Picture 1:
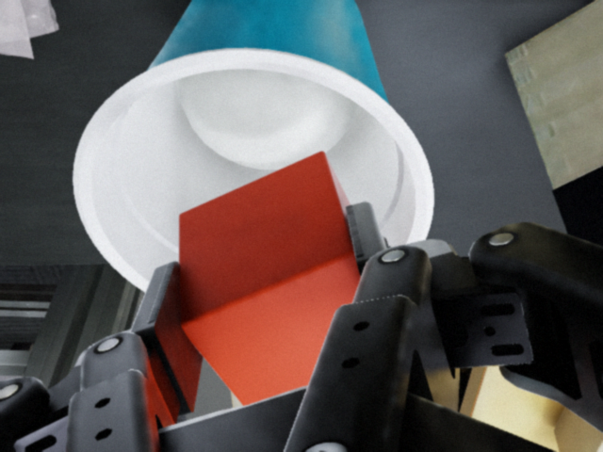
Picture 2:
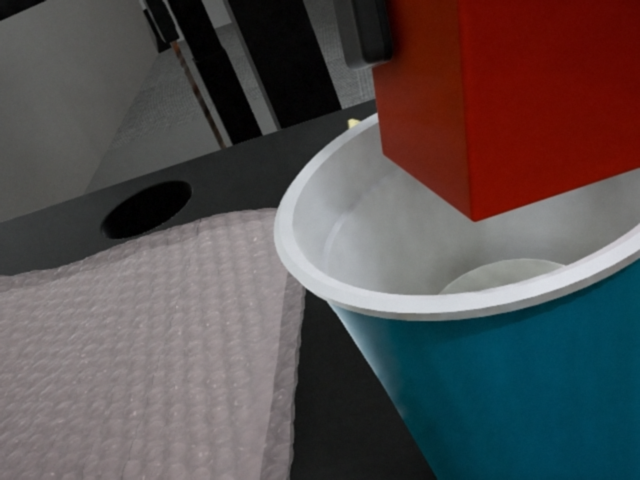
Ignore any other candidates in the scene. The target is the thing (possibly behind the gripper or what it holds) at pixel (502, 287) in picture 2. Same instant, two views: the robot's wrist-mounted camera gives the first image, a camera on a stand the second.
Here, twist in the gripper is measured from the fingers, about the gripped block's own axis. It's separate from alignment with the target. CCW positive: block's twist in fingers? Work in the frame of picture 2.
+7.1°

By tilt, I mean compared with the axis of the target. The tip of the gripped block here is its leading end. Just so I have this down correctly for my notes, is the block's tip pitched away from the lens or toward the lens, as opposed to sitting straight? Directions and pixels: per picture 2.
Toward

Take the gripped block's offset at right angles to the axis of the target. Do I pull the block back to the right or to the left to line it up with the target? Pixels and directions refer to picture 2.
left

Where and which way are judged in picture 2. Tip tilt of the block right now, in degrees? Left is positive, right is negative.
+9.4°

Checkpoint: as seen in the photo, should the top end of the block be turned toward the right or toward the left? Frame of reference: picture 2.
left

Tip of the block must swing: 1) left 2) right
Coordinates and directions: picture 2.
2

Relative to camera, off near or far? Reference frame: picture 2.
Near

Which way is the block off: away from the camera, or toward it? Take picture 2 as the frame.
toward

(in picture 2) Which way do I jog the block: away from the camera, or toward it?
away
